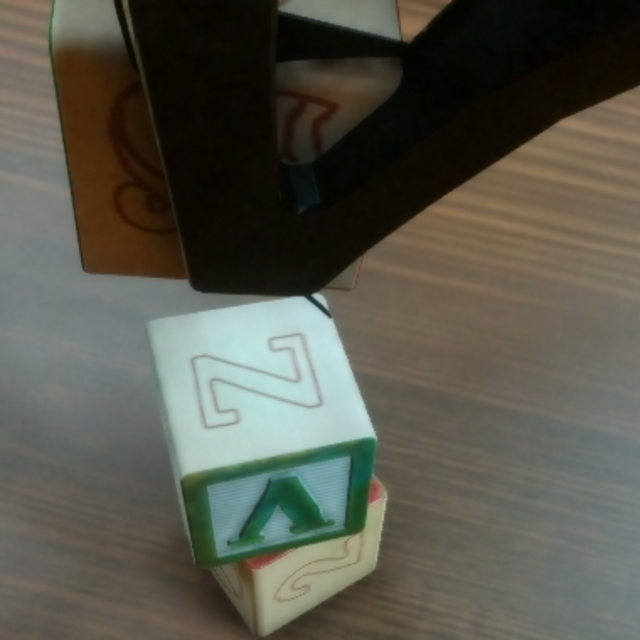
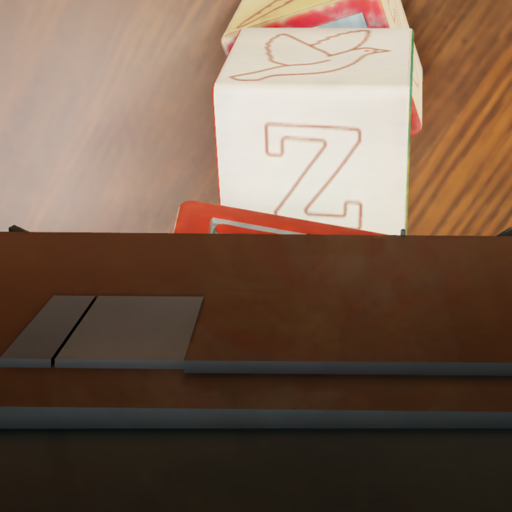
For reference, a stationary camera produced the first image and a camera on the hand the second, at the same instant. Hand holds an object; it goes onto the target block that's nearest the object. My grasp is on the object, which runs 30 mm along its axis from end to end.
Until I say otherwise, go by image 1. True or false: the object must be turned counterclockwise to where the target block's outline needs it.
True

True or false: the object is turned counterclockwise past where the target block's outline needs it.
False

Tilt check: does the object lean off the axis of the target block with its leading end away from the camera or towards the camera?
Away

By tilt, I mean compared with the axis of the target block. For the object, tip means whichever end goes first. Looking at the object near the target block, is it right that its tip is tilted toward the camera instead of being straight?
No

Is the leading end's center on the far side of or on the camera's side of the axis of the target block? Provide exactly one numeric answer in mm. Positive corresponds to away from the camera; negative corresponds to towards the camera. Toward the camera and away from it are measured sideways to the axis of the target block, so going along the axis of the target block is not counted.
0

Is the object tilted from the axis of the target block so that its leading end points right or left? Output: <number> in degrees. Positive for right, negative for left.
-5

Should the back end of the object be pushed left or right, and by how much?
Left, 5°

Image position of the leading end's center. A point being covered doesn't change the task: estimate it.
(223, 189)

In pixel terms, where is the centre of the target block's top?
(257, 376)

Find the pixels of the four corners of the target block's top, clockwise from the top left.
(142, 318), (323, 289), (378, 437), (179, 477)

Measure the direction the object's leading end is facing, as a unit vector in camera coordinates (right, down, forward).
[-0.21, 0.44, 0.87]

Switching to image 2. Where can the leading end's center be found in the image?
(279, 321)

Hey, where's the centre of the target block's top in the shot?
(310, 175)

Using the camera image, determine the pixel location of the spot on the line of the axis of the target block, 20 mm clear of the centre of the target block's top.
(296, 239)

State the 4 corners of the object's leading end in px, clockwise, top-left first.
(181, 196), (423, 238), (368, 434), (148, 396)

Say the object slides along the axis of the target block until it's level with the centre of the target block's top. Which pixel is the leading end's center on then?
(308, 192)

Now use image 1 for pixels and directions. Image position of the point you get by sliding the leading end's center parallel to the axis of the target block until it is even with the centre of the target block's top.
(237, 377)
